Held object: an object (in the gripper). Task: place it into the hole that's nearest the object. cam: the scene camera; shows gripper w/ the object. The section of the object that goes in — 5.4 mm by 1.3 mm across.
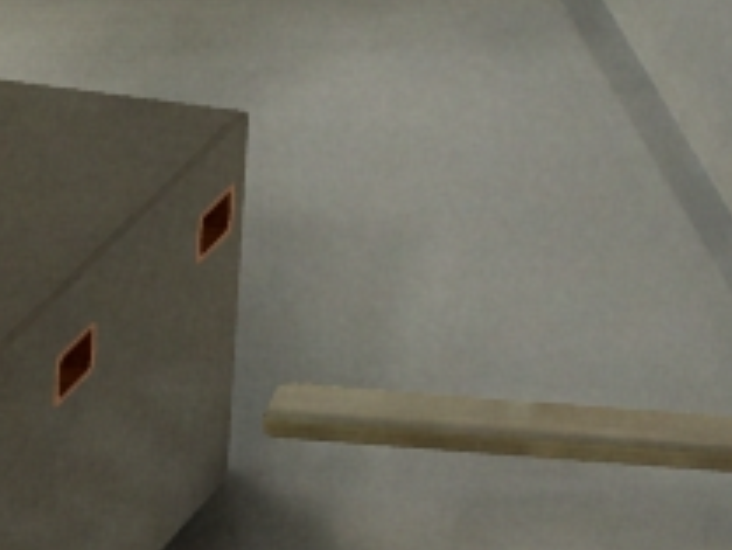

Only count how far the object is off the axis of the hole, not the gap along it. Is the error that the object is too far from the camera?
Yes
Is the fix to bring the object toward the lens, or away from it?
Toward the lens, 9.6 mm.
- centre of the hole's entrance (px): [75, 363]
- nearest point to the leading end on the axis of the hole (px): [235, 386]
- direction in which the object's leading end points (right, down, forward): [-0.96, -0.06, 0.28]
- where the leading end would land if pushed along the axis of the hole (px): [113, 387]
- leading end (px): [271, 409]
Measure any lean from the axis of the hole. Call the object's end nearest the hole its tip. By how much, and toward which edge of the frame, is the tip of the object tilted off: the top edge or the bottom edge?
4° toward the bottom edge
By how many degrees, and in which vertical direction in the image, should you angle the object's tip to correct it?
4° up
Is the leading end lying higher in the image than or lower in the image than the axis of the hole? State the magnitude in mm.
1.0 mm lower
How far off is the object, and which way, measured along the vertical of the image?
1.0 mm toward the bottom
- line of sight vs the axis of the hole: 75°
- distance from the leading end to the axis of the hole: 9.6 mm
